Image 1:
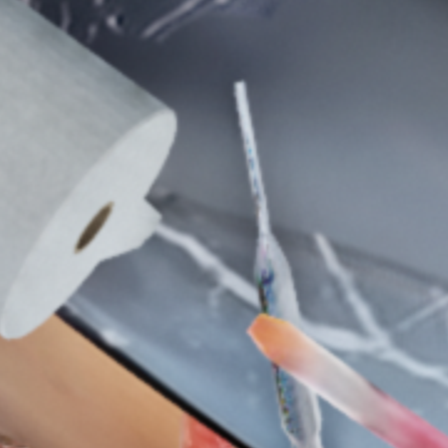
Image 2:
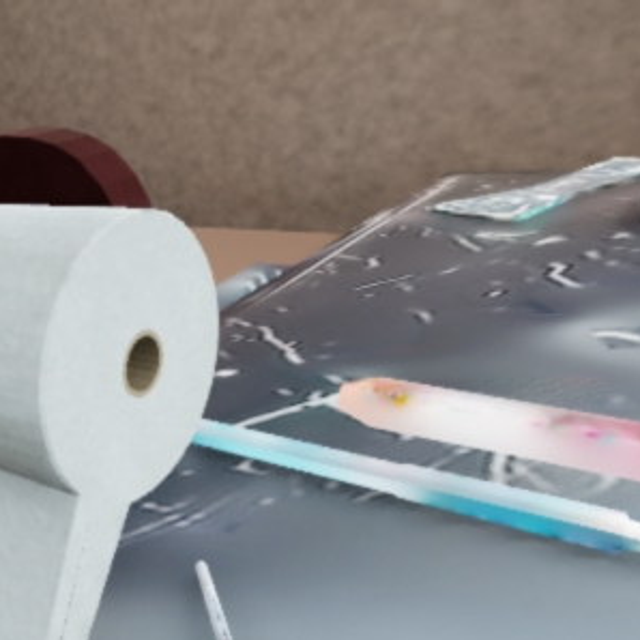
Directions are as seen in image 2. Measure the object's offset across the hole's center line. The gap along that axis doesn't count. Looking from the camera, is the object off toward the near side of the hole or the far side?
Far side
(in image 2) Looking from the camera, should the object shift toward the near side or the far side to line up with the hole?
Near side
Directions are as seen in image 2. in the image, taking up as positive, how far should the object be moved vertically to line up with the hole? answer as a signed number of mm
-1 mm
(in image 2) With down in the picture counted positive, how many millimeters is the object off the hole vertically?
-1 mm
